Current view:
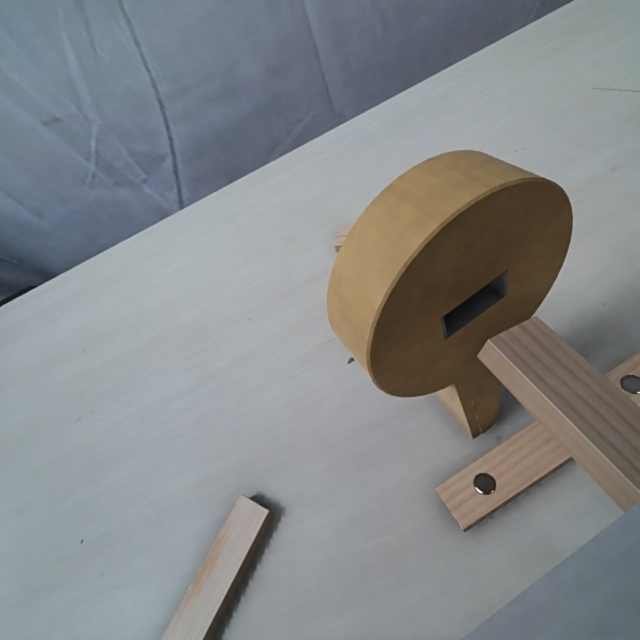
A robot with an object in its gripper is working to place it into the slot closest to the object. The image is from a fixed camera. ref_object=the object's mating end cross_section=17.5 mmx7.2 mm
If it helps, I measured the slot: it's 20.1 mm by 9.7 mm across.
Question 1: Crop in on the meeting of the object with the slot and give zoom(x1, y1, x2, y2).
zoom(350, 200, 640, 490)
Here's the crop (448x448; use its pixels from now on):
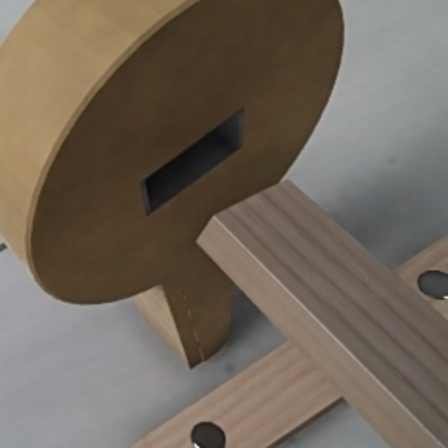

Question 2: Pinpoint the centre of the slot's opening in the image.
[193, 163]

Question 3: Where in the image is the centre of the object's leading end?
[241, 209]

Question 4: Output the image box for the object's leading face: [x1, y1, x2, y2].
[194, 177, 287, 241]

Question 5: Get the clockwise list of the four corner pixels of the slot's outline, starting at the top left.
[144, 180], [239, 112], [238, 147], [150, 212]

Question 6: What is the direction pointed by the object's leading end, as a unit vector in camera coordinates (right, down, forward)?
[-0.49, -0.69, 0.53]

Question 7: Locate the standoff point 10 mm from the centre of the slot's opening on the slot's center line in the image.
[238, 197]

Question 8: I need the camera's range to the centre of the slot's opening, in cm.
11.6 cm

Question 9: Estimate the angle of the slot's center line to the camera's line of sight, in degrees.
62°

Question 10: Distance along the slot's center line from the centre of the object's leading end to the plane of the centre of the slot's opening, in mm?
10.9 mm

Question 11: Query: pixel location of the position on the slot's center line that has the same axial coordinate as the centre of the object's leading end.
[242, 201]

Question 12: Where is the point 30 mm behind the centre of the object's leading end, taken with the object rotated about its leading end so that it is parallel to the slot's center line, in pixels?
[418, 347]

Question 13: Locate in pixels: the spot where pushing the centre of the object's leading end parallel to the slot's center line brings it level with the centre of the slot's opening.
[193, 171]

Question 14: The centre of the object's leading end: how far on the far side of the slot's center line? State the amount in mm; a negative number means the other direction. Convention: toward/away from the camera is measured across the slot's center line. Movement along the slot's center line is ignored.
+1.8

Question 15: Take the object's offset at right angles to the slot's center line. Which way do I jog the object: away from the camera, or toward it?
toward

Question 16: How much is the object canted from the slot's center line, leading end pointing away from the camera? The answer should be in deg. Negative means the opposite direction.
-8

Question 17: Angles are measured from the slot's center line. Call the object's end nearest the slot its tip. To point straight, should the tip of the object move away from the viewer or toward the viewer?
away

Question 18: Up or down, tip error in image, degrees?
Up 6°

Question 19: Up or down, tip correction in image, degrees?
Down 6°

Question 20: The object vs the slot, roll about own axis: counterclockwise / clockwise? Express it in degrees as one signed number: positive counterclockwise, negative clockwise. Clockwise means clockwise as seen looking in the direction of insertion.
-23

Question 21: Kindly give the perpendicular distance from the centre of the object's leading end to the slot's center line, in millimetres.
2.1 mm
